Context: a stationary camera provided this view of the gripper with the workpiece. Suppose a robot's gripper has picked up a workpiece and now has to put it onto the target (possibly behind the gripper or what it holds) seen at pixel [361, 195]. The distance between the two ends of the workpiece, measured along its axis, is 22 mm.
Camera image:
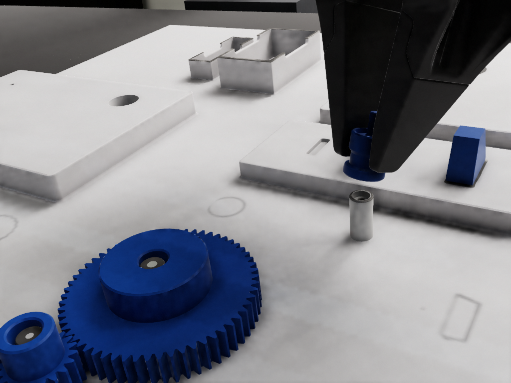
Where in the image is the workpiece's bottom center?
(363, 174)
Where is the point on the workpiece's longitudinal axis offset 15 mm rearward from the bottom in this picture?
(371, 133)
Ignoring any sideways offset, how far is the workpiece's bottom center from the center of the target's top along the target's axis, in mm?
7.4 mm
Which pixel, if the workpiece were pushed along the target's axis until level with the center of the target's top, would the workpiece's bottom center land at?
(363, 193)
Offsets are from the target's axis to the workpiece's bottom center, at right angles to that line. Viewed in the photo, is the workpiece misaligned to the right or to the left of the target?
Right
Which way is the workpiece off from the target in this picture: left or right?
right
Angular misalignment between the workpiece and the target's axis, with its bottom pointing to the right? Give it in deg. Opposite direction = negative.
-11
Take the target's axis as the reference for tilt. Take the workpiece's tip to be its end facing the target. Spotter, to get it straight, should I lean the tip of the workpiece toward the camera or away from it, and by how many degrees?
Away from the camera, 11°
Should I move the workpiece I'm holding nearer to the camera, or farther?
I should move it nearer.
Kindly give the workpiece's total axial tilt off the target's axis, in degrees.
15°
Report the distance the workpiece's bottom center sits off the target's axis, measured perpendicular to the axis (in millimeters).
1.6 mm
